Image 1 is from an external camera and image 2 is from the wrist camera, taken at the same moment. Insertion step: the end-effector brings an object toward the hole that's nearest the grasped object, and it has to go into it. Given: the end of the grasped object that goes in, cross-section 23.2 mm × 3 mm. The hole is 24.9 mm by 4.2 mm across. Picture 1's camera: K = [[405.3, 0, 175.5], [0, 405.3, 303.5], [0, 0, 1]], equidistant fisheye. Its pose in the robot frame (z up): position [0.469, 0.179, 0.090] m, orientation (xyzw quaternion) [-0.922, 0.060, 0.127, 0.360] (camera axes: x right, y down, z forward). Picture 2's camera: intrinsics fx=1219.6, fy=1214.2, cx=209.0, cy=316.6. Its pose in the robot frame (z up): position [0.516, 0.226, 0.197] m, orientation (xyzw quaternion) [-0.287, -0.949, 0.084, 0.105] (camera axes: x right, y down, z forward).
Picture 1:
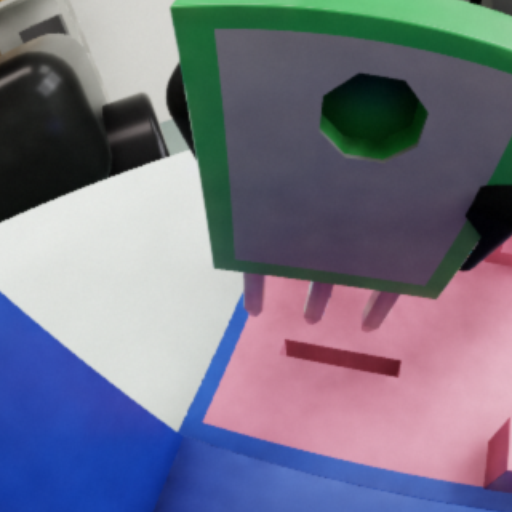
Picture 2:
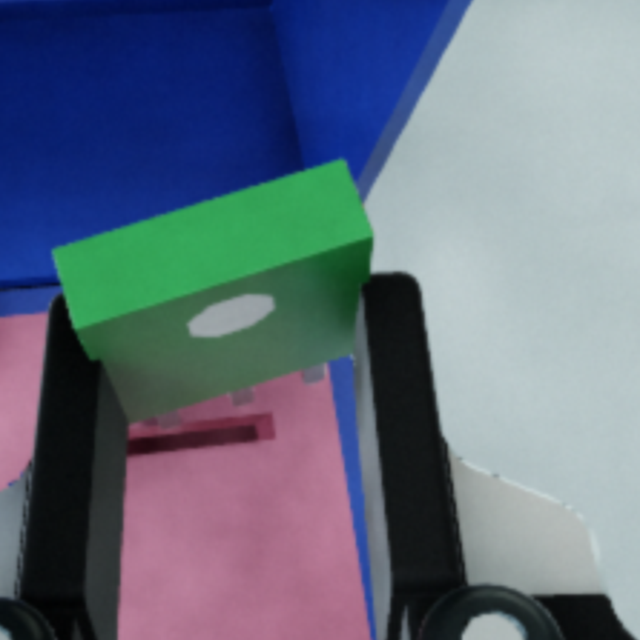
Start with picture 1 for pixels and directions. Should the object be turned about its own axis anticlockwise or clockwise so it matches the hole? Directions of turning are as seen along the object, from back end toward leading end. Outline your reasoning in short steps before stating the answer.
Across its leading end, its midline runs from [249, 313] to [369, 329]
Matched to the hole, that would run from [251, 304] to [368, 338]
So it's rolled about 9° anticlockwise
Answer: Clockwise
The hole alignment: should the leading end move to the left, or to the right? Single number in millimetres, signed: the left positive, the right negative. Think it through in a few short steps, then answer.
Leading end at [310, 321], hole at [340, 357]
Gap along the axis ≈ 13.1 mm
Pushed straight in, it lands at [311, 362]
Its miss has a component of 28.4 px to the left
Scale that way ≈ 4.92 px/mm
Offset = 28.4 / 4.92 = 5.8 mm
Answer: -5.8
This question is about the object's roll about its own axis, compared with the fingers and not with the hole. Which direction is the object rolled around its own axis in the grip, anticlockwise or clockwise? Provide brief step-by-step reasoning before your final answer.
Across its leading end, its midline runs from [249, 313] to [369, 329]
Square in the fingers, that would run from [254, 298] to [366, 345]
So it's rolled about 16° anticlockwise
Answer: Anticlockwise
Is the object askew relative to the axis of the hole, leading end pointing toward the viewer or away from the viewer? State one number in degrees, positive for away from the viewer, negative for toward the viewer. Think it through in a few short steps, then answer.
If it were straight, the object would be seen about 38° from end-on
It's seen about 27° from end-on
Its back end leans 38 - 27 = 11° toward the viewer, so its leading end points away from the viewer
Answer: 11
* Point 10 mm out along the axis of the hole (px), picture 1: [342, 327]
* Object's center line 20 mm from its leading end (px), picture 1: [330, 255]
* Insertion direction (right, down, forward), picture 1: [0.28, 0.65, 0.71]
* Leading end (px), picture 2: [242, 402]
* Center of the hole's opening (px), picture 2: [192, 435]
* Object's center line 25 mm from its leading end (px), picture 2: [230, 342]
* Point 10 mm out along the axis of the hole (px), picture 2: [202, 426]
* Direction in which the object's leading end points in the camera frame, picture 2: [0.08, 0.35, 0.93]
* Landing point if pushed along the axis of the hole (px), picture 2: [226, 415]
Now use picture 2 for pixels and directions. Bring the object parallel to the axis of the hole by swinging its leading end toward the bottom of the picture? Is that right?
No
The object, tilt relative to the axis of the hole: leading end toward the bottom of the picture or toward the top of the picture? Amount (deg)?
Down, 8°
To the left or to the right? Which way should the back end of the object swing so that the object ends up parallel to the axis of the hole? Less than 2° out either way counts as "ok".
Right
